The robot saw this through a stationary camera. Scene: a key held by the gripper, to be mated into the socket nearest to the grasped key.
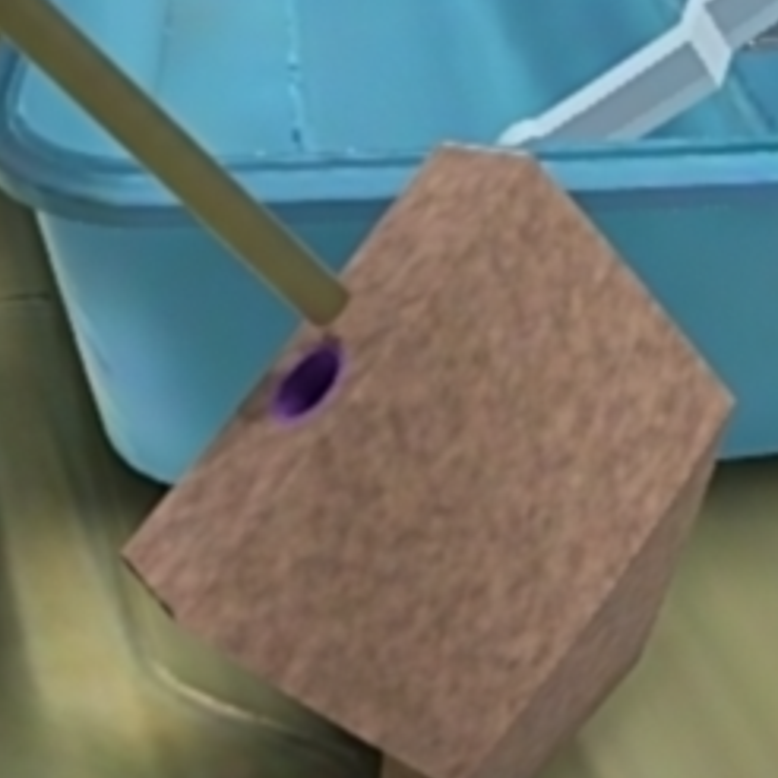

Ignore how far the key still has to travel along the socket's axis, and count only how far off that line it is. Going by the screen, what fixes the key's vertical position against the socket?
Bring it lower

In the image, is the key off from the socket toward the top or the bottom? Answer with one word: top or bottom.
top
